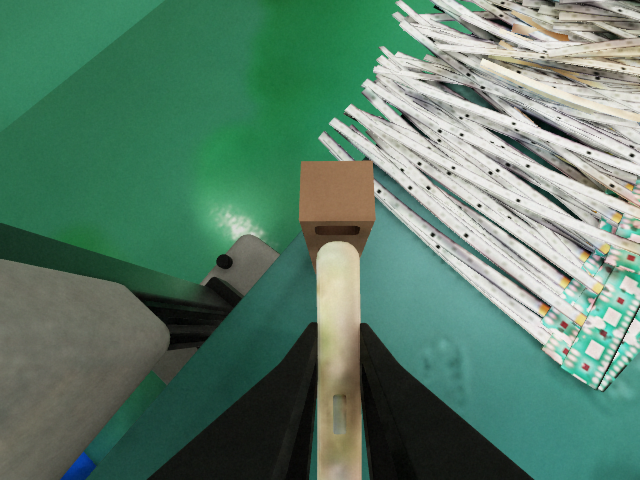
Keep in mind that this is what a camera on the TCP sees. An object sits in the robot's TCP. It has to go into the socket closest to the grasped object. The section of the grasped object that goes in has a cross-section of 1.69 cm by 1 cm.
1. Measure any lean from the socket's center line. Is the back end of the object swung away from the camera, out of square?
Yes
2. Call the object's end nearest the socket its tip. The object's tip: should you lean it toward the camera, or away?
away
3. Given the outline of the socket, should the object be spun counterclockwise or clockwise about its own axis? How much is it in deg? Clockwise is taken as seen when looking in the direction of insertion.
Counterclockwise, 2°
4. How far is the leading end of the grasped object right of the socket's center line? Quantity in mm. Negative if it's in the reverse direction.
0
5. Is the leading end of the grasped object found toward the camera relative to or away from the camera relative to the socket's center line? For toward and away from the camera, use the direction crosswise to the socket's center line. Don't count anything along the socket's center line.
Toward
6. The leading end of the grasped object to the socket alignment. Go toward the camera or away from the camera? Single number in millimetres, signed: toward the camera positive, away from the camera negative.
-5
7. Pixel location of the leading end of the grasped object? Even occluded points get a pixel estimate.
(337, 241)
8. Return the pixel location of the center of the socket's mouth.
(337, 230)
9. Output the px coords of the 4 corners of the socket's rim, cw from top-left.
(314, 225), (361, 225), (358, 235), (315, 235)
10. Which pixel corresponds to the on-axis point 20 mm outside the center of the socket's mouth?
(337, 277)
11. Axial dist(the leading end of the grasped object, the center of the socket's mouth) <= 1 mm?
No
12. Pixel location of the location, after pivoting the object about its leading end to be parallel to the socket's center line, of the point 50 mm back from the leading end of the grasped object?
(338, 379)
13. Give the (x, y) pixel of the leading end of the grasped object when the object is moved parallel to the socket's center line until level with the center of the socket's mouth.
(337, 226)
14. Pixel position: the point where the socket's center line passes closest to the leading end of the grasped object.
(337, 245)
